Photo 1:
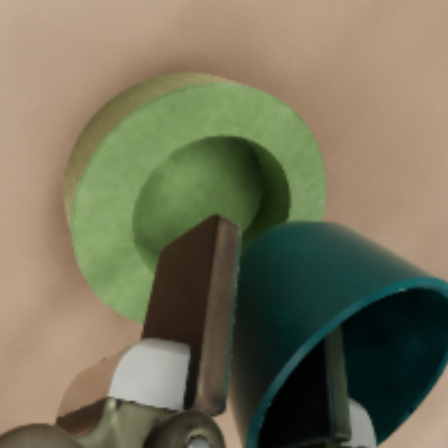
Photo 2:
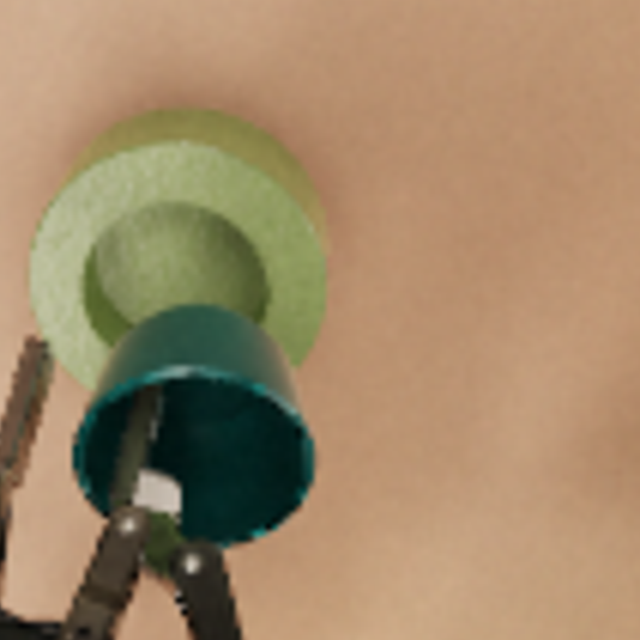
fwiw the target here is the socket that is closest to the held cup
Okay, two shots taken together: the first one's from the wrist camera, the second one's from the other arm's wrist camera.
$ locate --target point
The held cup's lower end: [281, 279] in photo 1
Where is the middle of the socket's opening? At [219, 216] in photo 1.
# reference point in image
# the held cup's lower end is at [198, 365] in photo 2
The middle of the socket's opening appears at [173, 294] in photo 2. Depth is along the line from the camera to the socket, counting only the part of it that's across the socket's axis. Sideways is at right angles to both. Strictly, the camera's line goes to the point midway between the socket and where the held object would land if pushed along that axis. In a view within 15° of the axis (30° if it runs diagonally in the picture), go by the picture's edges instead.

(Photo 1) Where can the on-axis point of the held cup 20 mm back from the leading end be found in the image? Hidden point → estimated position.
[314, 321]
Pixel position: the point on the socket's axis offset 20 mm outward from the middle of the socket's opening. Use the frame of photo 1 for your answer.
[240, 238]
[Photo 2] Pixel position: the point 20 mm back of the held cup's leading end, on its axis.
[196, 409]
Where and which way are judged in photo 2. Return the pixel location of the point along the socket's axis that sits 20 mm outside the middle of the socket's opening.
[165, 324]
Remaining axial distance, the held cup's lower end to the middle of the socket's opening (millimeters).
34.1 mm
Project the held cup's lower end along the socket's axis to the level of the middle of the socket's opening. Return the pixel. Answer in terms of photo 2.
[209, 311]
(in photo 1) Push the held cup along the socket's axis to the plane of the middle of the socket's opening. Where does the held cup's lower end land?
[239, 236]
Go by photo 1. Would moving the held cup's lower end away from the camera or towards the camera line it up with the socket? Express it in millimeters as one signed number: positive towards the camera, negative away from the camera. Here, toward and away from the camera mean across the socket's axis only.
12.7
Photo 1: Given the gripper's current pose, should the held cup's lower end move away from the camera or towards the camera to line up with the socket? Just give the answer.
towards
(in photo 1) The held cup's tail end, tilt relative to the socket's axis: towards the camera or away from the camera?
away
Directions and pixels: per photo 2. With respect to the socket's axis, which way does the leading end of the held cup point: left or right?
left
